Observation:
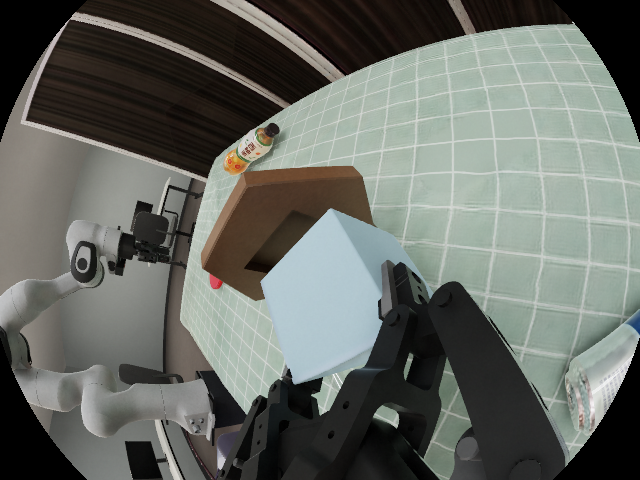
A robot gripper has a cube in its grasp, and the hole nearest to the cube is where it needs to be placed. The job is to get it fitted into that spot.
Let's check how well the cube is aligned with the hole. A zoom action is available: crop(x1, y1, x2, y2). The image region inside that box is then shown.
crop(140, 50, 500, 410)
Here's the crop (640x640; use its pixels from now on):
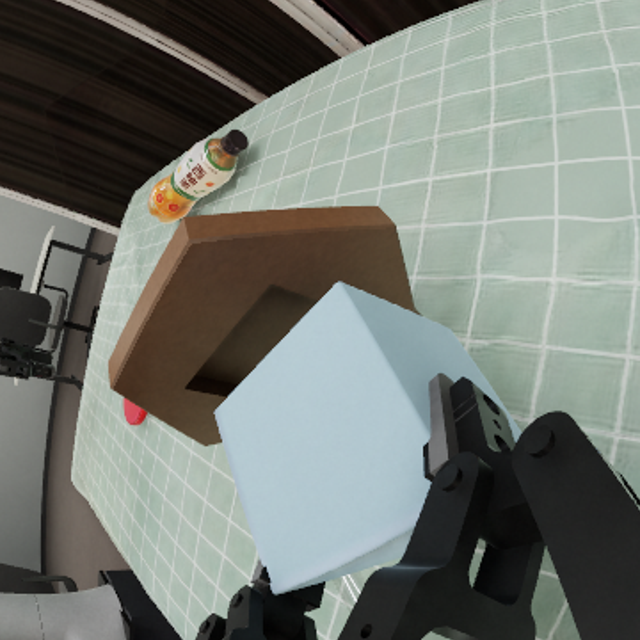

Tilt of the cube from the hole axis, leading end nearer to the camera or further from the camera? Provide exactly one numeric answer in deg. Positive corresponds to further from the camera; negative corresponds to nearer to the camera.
-1.2

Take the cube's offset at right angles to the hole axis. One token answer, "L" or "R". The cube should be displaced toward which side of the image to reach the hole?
L

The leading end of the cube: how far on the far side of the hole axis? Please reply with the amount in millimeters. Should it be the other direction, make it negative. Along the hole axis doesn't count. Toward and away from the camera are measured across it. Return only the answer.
-27

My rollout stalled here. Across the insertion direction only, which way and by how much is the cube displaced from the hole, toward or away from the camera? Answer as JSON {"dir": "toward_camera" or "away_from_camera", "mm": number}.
{"dir": "toward_camera", "mm": 27}

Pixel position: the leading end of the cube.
(336, 370)

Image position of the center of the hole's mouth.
(281, 357)

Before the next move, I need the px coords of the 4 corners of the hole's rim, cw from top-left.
(262, 280), (377, 323), (295, 408), (181, 393)

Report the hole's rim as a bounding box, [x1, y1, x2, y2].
[181, 280, 377, 408]

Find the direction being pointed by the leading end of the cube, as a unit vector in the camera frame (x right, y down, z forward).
[-0.36, -0.73, 0.58]

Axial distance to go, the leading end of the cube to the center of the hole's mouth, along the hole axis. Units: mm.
36 mm

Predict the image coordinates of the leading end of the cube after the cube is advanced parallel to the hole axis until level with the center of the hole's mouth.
(302, 306)

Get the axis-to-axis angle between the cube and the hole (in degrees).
1.6°
